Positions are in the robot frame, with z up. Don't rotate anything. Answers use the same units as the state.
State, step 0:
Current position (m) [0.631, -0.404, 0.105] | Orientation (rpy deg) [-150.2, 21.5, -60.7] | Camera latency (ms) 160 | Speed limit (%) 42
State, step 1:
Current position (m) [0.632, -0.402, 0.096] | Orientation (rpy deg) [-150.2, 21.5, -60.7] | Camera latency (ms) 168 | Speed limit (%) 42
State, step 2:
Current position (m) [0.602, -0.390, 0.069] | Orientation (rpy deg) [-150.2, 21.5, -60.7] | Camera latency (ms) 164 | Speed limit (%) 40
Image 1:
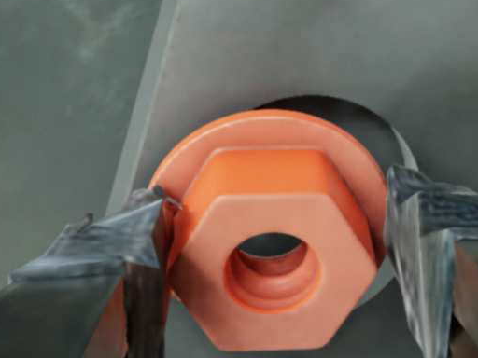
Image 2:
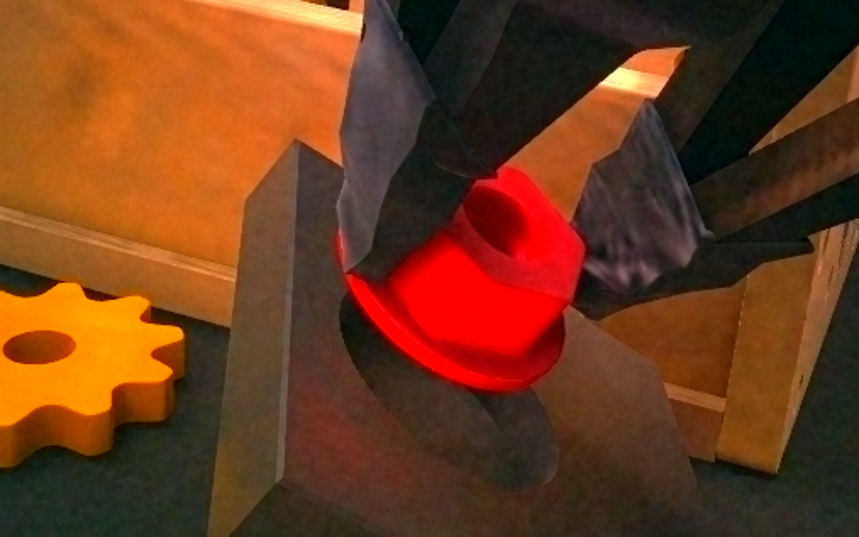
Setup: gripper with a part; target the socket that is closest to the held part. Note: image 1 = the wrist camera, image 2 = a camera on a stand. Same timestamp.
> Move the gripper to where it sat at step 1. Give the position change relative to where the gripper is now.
[0.030, -0.012, 0.027]
